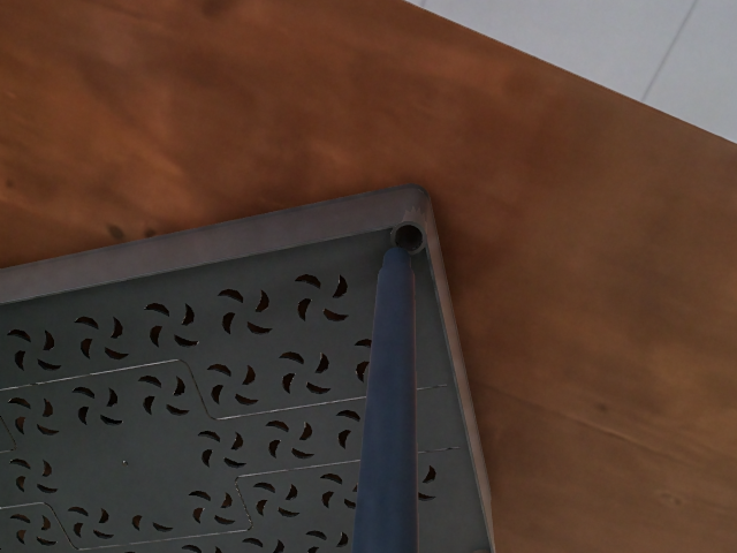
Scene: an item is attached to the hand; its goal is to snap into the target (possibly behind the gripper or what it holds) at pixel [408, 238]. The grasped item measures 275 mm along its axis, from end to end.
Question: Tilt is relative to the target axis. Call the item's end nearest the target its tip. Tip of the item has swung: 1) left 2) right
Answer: 1
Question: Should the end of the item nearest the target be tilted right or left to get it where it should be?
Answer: right
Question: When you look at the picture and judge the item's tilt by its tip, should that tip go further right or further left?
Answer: The tip should go further right.
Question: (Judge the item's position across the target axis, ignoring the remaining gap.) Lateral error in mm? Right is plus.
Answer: -4.3 mm
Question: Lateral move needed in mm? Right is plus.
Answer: 4.3 mm
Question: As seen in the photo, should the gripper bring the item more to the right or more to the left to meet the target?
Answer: It should bring it more to the right.
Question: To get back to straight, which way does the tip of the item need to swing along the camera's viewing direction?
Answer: Away from the camera
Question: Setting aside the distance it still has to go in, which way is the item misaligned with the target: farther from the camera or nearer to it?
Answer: Farther
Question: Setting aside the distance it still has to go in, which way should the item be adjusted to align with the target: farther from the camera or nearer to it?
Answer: Nearer
